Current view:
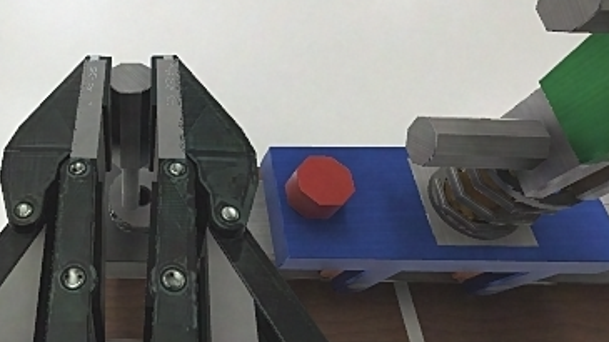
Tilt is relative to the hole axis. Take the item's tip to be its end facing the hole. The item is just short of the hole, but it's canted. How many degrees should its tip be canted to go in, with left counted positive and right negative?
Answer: +2°
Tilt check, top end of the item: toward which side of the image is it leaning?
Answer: Left
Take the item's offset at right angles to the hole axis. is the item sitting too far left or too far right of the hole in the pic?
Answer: too far left
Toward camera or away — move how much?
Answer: 6 mm away from the camera.
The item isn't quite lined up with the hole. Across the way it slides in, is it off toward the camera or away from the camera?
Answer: toward
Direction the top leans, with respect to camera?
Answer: Away from the camera.
